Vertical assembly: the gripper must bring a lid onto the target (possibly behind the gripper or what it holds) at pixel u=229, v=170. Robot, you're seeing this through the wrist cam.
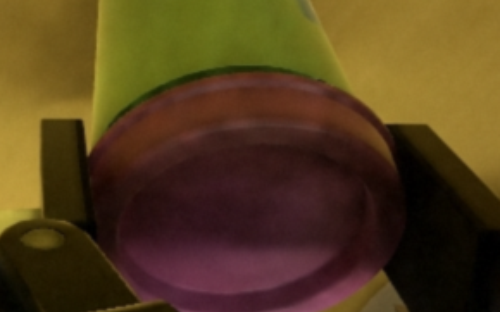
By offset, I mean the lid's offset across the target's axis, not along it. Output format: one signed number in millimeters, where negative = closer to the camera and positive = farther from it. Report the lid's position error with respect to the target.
-1.8
